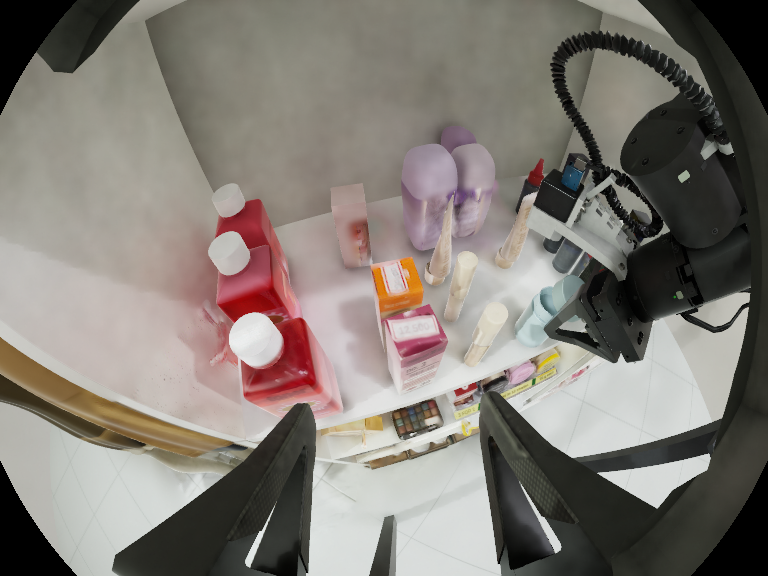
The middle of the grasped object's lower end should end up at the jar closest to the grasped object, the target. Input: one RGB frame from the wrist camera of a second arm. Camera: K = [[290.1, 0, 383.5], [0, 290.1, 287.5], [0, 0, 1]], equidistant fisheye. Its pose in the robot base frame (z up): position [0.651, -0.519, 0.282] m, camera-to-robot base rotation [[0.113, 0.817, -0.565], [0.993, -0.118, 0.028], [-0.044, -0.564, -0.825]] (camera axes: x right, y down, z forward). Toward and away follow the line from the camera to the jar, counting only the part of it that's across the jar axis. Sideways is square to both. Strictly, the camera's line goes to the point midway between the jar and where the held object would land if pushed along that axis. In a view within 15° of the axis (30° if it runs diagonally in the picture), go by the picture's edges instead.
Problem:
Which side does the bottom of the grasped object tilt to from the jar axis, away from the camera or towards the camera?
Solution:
Towards

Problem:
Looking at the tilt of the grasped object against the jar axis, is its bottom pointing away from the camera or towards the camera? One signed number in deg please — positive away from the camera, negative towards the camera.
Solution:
-3.5

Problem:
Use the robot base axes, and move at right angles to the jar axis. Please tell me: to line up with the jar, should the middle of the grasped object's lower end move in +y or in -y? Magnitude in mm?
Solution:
6.7 mm -y

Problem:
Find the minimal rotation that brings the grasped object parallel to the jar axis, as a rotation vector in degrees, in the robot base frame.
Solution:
[12, -14, 0]

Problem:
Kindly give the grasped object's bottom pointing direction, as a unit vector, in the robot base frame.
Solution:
[-0.23, -0.21, -0.95]

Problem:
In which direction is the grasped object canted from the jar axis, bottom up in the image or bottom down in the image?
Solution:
Up

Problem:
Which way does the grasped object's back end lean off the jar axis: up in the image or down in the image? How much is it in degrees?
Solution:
18.2° down

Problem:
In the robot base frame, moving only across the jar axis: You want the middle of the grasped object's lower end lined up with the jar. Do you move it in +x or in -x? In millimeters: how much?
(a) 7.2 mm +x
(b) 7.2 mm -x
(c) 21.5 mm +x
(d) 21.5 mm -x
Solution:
b

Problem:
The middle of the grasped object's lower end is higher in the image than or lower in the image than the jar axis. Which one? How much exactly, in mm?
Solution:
9.7 mm lower

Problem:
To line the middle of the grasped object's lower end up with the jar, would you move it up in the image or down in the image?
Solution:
Up

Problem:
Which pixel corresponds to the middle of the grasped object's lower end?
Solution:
(566, 301)

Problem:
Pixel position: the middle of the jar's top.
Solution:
(554, 301)

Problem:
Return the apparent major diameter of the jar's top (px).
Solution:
35

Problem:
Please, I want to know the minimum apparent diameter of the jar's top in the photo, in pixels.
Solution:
26

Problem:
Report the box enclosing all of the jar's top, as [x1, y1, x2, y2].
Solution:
[538, 286, 569, 317]

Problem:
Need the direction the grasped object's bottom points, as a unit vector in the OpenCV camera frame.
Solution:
[-0.20, 0.37, 0.91]

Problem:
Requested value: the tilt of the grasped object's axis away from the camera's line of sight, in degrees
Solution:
50.7

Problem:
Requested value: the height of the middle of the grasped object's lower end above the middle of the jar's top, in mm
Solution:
9.7

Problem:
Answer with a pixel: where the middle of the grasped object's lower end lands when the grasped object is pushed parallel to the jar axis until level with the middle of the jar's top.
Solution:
(562, 306)
